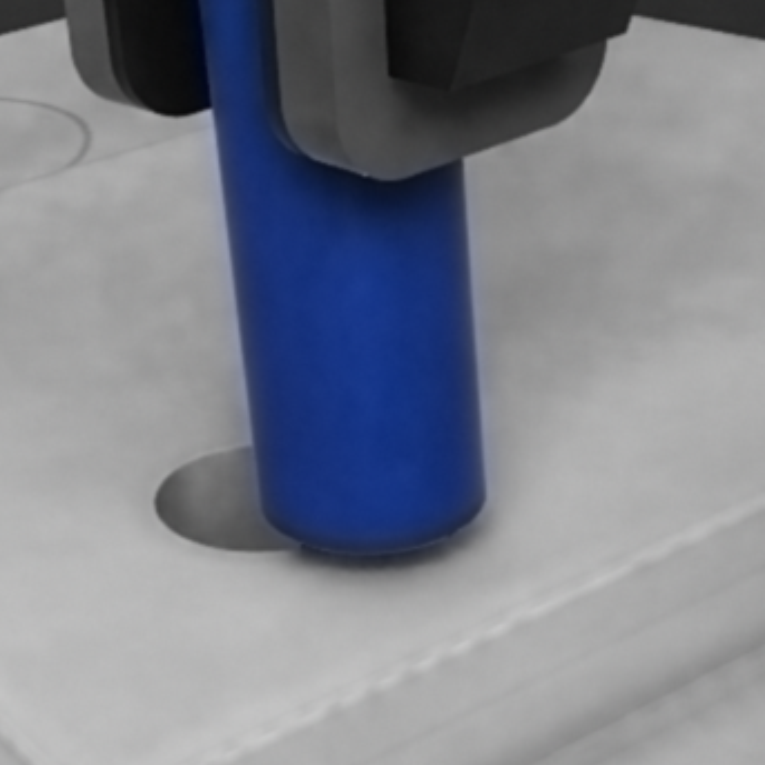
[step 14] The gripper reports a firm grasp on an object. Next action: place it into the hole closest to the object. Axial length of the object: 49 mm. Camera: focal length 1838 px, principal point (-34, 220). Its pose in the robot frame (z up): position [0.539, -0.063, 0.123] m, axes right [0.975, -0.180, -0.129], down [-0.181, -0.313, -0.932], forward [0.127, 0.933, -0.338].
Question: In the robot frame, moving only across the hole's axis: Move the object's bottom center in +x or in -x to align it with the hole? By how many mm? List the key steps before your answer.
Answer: Move right ≈ -8.0 mm, along [0.95, -0.32, 0.00]
Move away from the camera ≈ 6.8 mm, along [0.32, 0.95, 0.00]
x: -8.0 × 0.95 + 6.8 × 0.32 = -5.4 mm
Answer: -x, 5.4 mm
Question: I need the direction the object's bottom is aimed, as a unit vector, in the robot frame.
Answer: [0.03, 0.00, -1.00]
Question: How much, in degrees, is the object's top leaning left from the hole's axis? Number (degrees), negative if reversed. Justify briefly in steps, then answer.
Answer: Bottom at (372, 499)
20 mm back along its center line: (347, 247)
If it were straight, that would be at (356, 245)
The difference has a component of 8.5 px left
At about 14.71 px/mm, that's 8.5 / 14.71 = 0.6 mm
Its top leans asin(0.6 / 20) = 2° that way, so its bottom points right
Answer: 2
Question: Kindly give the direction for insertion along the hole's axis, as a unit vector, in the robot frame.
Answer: [0.00, 0.00, -1.00]
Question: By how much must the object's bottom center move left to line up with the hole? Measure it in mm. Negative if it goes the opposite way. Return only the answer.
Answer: 8.0
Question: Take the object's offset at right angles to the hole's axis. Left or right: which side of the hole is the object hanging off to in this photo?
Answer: right
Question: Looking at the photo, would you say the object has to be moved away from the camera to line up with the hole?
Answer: Yes
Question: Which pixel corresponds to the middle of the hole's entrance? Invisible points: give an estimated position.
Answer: (263, 493)
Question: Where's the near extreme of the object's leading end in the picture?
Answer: (379, 558)
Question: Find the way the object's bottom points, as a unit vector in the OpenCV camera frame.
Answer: [0.16, 0.93, 0.34]
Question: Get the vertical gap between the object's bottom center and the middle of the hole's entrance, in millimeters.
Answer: 2.9 mm
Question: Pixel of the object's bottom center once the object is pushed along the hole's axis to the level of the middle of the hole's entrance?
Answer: (374, 533)
